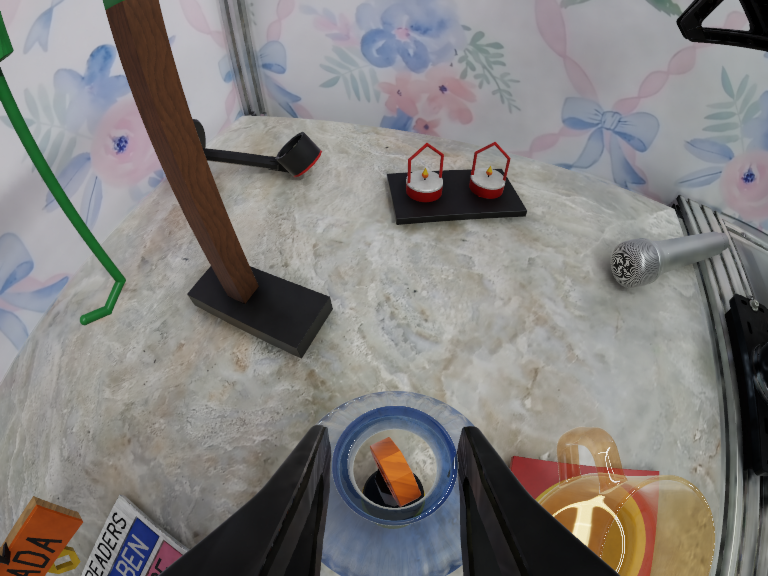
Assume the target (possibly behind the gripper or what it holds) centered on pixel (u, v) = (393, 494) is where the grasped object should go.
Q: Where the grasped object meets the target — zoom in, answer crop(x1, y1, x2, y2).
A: crop(210, 296, 490, 576)
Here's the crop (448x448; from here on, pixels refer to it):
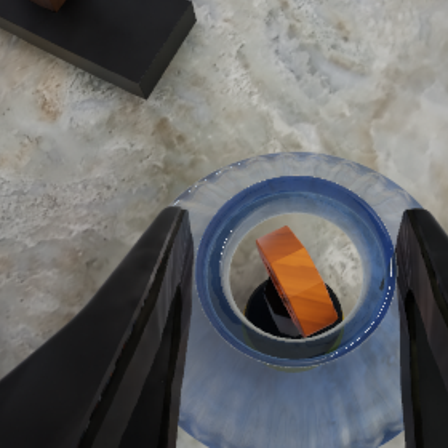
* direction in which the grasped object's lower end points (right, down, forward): [0.02, 0.60, 0.80]
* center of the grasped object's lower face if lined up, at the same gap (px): (293, 315)
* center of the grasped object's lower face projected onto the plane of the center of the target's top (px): (294, 309)
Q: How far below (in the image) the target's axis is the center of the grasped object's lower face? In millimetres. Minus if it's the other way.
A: -2
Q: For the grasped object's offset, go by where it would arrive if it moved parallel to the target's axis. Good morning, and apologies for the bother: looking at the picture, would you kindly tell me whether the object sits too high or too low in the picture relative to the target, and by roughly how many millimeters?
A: Too high, by 2 mm
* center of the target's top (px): (293, 317)
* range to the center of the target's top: 17.7 cm
